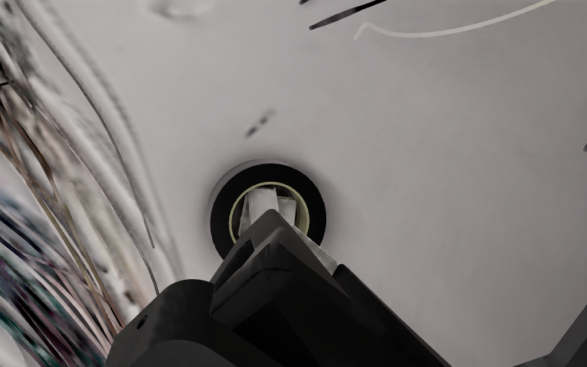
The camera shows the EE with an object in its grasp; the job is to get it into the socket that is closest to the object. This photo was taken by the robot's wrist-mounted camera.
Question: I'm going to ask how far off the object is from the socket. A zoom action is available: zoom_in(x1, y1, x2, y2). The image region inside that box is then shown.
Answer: zoom_in(60, 50, 360, 350)
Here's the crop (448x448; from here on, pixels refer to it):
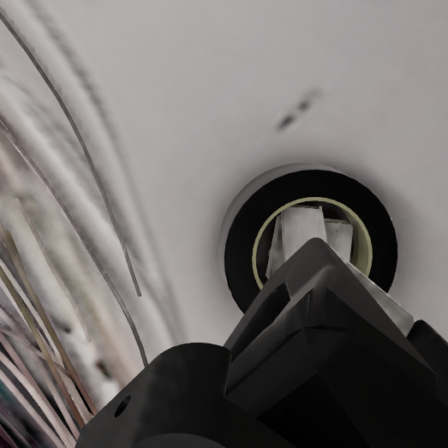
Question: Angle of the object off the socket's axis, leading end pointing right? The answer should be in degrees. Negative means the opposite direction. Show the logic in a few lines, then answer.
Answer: Leading end at [337, 313]
10 mm back along its center line: [349, 328]
If it were straight, that would be at [348, 326]
The difference has a component of 1.6 px right
At about 4.87 px/mm, that's 1.6 / 4.87 = 0.3 mm
Its back end leans asin(0.3 / 10) = 2° that way, so its leading end points left
So: -2
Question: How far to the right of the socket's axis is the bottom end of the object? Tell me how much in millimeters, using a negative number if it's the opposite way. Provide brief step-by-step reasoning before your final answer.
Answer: Leading end at [337, 313], socket at [313, 257]
Gap along the axis ≈ 105.0 mm
Pushed straight in, it lands at [265, 227]
Its miss has a component of 47.1 px left
Scale that way ≈ 3.09 px/mm
Offset = 47.1 / 3.09 = 15.2 mm
So: -15.2
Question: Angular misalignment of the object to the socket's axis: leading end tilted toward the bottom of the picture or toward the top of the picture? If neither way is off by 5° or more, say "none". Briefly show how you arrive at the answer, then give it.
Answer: Leading end at [337, 313]
10 mm back along its center line: [349, 328]
If it were straight, that would be at [348, 326]
The difference has a component of 2.1 px toward the bottom of the picture
At about 4.83 px/mm, that's 2.1 / 4.83 = 0.4 mm
Its back end leans asin(0.4 / 10) = 2° that way, so its leading end points toward the top of the picture
So: none
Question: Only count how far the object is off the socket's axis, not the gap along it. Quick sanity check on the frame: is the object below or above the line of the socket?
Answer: Above
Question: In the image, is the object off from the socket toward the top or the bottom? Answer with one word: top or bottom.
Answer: top
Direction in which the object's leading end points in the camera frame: [-0.26, -0.19, 0.95]
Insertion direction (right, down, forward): [-0.23, -0.15, 0.96]
